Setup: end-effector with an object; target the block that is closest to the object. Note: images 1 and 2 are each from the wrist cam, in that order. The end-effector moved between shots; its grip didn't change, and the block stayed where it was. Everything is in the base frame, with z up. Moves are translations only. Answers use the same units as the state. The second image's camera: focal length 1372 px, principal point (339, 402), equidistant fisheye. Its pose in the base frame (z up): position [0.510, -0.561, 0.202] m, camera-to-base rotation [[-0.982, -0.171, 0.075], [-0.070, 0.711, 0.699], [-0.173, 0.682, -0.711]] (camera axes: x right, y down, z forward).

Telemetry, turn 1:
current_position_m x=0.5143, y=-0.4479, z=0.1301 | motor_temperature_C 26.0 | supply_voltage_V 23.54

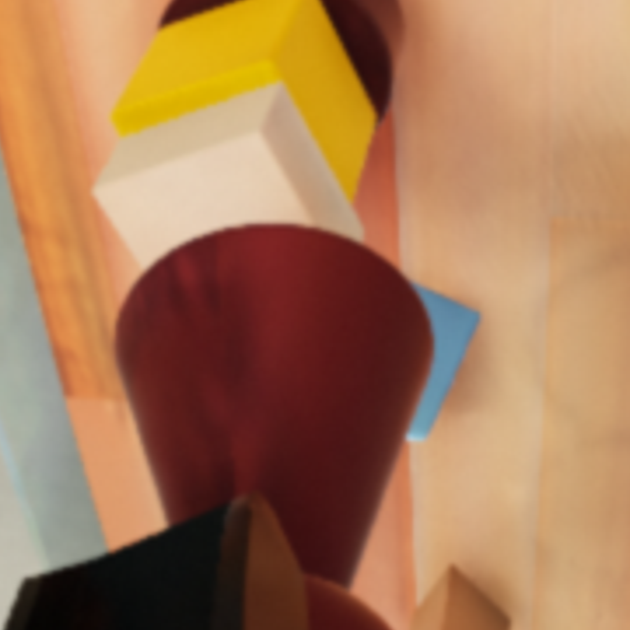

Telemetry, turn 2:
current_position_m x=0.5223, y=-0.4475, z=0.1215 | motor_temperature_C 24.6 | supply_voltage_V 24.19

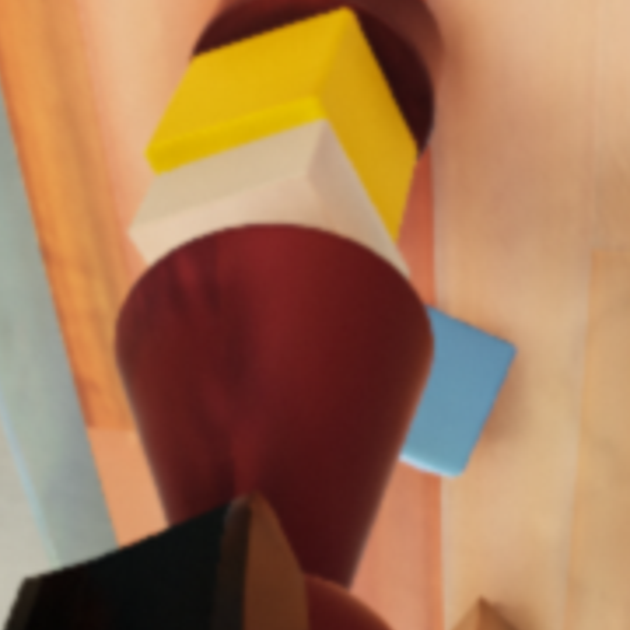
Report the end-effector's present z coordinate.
0.1215 m
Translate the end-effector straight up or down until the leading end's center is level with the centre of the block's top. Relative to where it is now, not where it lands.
x=0.0000, y=0.0000, z=-0.0183
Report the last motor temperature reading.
24.6 C
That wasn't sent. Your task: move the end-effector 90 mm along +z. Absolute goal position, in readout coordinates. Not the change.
x=0.5223, y=-0.4475, z=0.2115
